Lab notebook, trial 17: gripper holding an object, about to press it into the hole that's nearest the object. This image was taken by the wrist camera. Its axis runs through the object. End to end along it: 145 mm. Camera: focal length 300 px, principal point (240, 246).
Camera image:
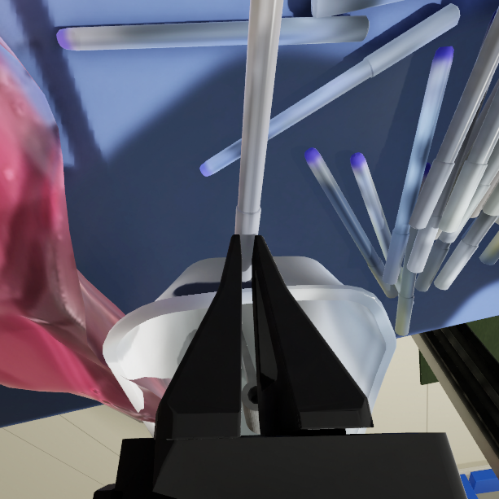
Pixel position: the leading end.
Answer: (242, 276)

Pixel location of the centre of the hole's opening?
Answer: (257, 394)

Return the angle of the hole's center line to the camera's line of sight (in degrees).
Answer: 29°

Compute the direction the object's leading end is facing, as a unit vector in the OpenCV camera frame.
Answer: [-0.05, 0.76, 0.65]

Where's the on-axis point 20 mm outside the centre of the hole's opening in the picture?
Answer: (255, 378)

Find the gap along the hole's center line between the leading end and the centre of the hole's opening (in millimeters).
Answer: 109.2 mm

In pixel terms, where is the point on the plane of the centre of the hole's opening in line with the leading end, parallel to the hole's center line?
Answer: (257, 391)

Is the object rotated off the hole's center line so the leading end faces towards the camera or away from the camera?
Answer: Away

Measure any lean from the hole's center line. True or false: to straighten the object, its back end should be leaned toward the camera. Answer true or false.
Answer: false

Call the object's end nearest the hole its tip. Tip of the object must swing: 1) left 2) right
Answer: 2

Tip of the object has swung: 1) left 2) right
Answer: 1

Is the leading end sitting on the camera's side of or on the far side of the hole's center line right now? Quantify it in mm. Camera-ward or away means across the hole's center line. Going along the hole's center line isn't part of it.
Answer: Far side, 2.4 mm

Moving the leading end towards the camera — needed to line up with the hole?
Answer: Yes

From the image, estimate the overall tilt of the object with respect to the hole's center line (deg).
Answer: 11°
